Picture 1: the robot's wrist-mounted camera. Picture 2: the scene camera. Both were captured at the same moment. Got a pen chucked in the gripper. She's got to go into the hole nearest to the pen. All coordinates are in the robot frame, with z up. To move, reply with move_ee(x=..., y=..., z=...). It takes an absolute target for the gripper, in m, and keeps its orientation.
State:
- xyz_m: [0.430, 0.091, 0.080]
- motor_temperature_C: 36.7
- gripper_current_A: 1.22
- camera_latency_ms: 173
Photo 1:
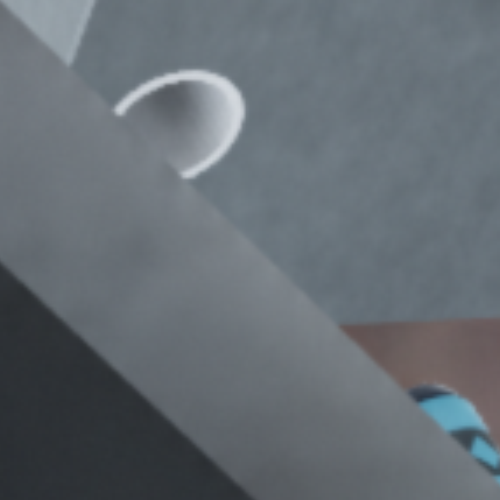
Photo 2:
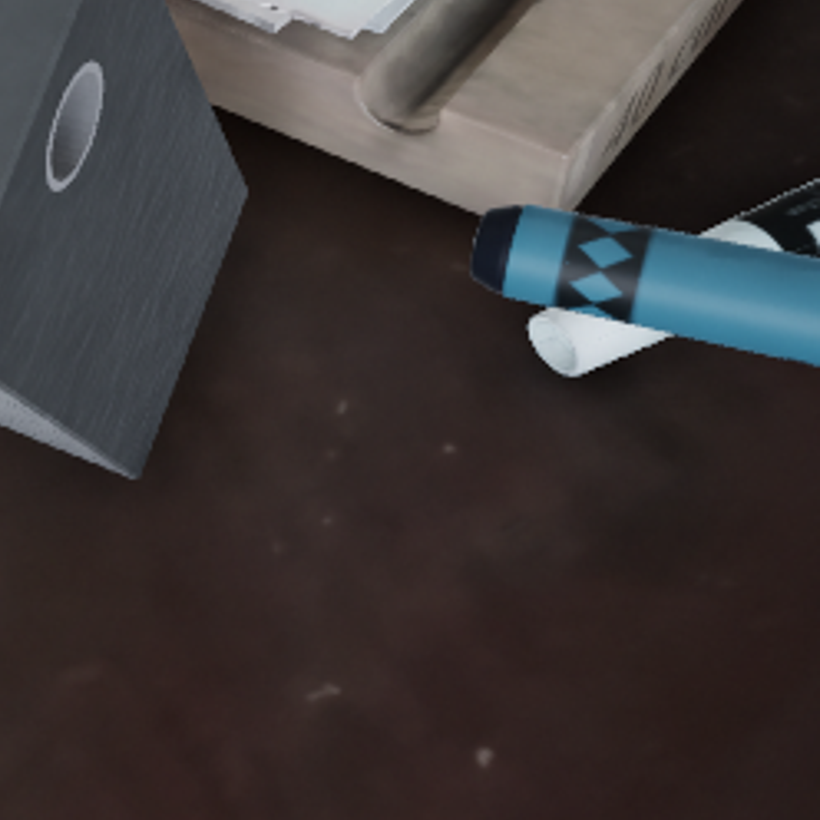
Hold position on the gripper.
move_ee(x=0.430, y=0.091, z=0.080)
